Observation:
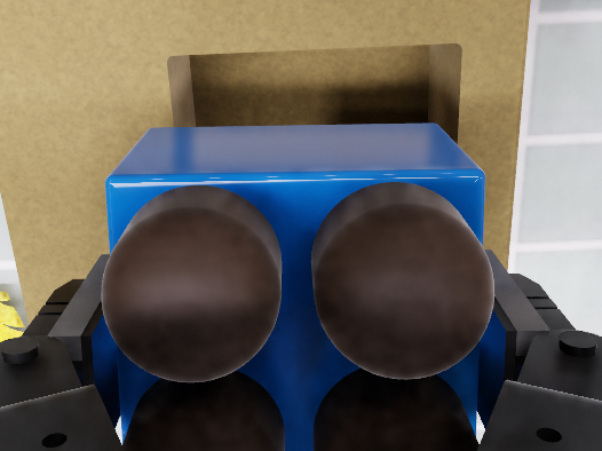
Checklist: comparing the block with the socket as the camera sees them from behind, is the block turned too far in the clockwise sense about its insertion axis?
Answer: Yes
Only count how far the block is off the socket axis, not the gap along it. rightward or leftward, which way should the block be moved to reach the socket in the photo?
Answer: rightward
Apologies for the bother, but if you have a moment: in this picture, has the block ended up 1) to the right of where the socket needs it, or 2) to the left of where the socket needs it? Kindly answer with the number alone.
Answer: 2
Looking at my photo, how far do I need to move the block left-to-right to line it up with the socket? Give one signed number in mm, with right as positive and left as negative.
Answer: +6 mm
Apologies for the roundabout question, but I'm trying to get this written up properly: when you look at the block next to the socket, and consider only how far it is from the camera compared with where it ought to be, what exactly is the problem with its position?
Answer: It's too far from the camera
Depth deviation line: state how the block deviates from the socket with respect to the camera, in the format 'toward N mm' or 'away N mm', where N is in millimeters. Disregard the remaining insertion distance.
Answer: away 11 mm
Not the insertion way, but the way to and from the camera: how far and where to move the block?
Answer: 11 mm closer to the camera
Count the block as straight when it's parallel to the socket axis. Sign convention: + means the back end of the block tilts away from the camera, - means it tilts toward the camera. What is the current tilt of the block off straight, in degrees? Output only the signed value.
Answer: -12
